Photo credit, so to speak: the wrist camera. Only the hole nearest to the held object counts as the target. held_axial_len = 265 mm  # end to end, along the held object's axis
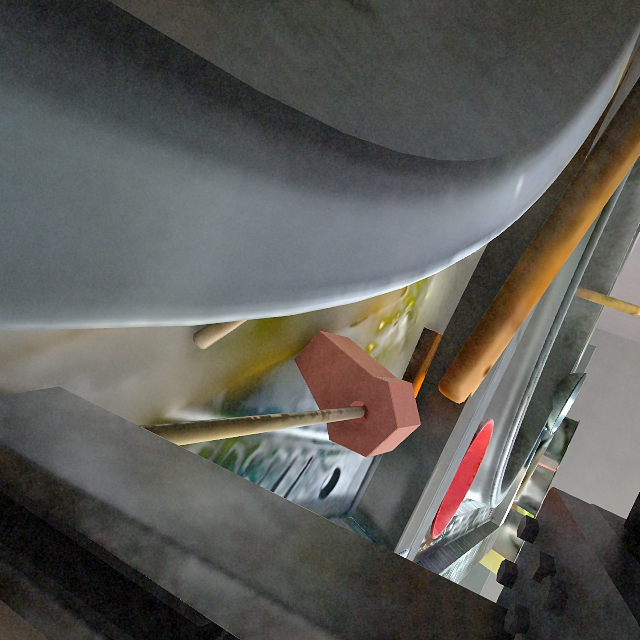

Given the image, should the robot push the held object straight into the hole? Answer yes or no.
Yes. It's lined up and straight, so push it straight in.
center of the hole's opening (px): (357, 411)
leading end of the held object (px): (360, 411)
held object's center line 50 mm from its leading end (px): (296, 419)
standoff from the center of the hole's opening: 0.5 mm
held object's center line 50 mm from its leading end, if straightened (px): (298, 416)
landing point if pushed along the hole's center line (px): (361, 411)
